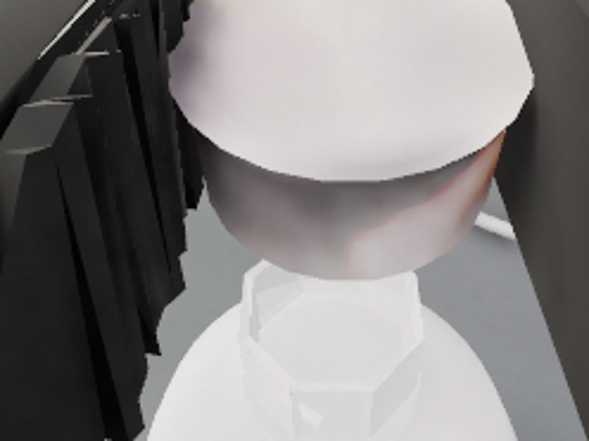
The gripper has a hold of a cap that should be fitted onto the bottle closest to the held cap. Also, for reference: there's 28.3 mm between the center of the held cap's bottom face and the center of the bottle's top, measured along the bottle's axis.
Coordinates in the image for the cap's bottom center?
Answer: (345, 158)

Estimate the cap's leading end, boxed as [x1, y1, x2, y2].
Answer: [204, 66, 490, 281]

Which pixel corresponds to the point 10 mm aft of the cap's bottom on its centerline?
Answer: (346, 92)

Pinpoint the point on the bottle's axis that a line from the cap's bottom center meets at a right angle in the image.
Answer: (329, 160)

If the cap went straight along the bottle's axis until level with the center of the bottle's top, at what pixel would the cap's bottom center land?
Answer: (343, 302)

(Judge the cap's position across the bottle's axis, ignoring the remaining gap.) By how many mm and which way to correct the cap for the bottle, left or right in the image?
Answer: 2 mm left

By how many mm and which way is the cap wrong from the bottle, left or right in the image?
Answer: 2 mm right

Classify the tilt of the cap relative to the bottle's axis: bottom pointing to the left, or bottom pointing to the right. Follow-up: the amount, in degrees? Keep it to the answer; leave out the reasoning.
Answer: 0°

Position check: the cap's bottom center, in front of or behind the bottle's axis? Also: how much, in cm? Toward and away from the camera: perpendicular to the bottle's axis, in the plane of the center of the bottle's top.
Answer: 0.0 cm

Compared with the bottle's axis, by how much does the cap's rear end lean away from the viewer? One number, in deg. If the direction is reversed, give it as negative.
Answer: -3
